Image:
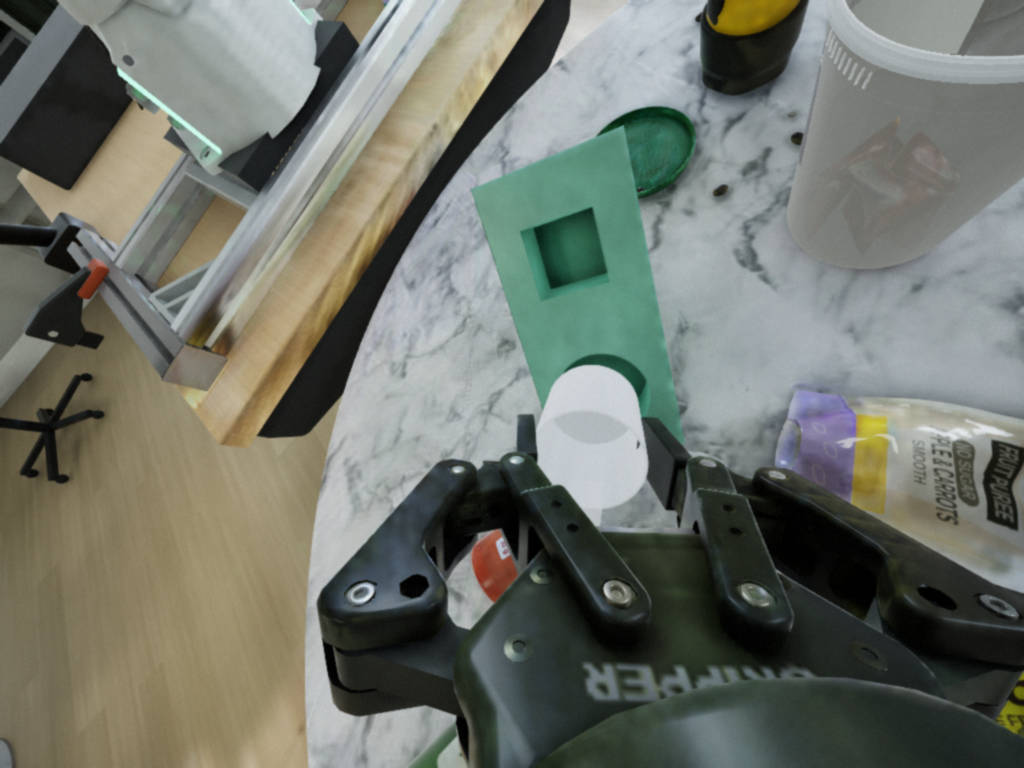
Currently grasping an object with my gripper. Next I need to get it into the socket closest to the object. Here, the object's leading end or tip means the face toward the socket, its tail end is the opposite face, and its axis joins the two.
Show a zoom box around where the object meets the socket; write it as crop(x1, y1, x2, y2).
crop(510, 340, 700, 530)
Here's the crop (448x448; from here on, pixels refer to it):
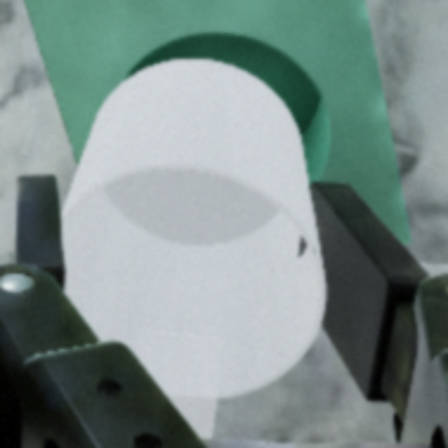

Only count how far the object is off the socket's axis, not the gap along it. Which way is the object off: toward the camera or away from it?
Away from the camera, 4.3 mm.

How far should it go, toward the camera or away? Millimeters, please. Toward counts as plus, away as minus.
+4.3 mm

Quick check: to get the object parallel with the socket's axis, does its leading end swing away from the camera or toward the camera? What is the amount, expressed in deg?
Toward, 1 degree

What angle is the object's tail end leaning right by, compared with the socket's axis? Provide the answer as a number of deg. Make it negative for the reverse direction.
1

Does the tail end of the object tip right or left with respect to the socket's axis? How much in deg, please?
Right, 1 degree
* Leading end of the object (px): x=193, y=155
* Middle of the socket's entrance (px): x=216, y=136
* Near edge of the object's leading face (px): x=205, y=57
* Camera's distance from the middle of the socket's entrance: 19.9 cm
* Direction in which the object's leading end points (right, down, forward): [0.23, -0.40, 0.89]
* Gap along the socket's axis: 2.1 mm
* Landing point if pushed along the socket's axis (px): x=194, y=150
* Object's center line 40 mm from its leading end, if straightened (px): x=178, y=259
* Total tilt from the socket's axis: 2 degrees
